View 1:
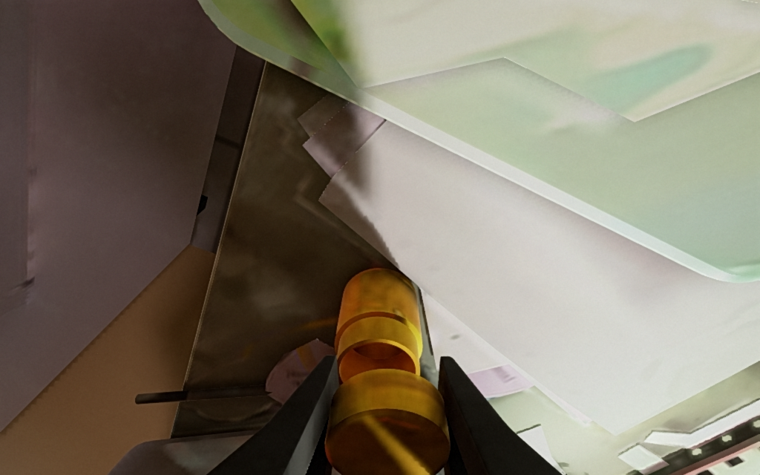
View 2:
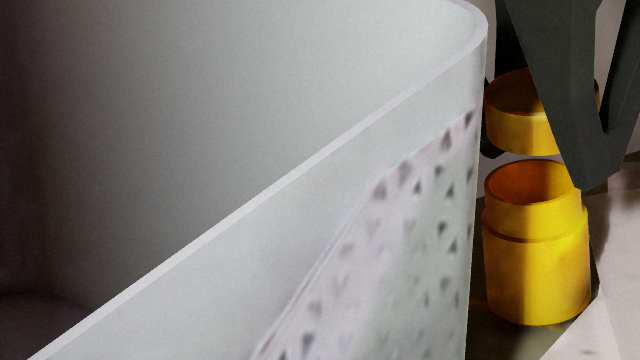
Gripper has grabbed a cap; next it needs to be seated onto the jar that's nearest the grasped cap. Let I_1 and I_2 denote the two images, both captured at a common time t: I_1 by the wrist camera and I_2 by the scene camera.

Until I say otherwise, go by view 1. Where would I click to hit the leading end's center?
[387, 410]
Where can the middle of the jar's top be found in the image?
[377, 371]
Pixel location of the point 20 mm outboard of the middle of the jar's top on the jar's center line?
[375, 434]
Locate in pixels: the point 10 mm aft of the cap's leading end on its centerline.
[387, 448]
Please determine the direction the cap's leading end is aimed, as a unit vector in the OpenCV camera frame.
[0.03, -0.45, 0.89]
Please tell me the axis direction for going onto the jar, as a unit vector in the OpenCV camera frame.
[0.02, -0.44, 0.90]
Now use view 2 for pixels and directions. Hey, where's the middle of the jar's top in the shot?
[531, 181]
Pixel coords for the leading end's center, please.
[543, 128]
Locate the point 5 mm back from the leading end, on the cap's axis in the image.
[542, 110]
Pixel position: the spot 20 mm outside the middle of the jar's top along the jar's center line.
[527, 111]
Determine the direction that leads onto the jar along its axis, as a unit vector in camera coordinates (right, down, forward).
[0.12, 0.87, 0.48]
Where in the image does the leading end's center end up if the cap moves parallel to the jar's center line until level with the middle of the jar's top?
[546, 180]
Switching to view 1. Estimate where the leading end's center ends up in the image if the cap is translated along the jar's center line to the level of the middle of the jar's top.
[387, 365]
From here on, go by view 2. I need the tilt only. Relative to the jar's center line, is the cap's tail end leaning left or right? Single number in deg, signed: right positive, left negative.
-1
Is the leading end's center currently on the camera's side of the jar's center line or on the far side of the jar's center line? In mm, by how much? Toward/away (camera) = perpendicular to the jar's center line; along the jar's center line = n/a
Camera's side, 0.2 mm
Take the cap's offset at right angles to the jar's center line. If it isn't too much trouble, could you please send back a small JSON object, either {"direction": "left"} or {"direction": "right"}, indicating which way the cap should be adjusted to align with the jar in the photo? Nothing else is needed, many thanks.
{"direction": "left"}
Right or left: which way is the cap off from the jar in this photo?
It's off to the right.
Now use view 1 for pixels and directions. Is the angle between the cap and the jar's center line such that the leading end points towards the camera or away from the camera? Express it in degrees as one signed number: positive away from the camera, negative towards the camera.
-1
